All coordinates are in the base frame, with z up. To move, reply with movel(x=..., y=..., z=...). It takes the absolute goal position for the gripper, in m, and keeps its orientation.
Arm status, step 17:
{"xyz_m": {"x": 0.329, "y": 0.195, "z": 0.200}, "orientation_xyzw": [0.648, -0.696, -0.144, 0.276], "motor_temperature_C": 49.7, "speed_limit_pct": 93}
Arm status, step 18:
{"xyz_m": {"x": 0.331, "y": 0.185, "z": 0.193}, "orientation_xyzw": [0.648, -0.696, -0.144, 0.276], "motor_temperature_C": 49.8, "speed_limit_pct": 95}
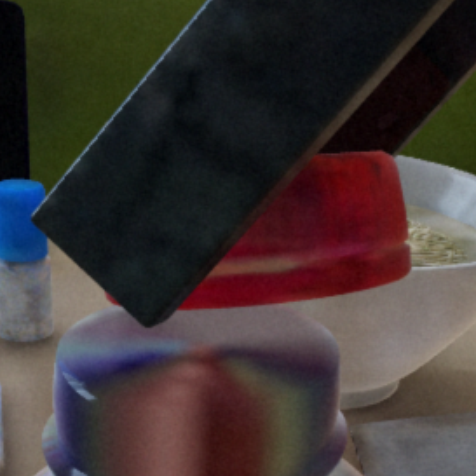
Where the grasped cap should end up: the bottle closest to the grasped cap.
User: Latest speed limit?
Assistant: 95%
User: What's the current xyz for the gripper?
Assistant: {"x": 0.331, "y": 0.185, "z": 0.193}
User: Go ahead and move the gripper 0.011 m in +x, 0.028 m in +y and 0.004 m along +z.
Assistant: movel(x=0.342, y=0.213, z=0.197)
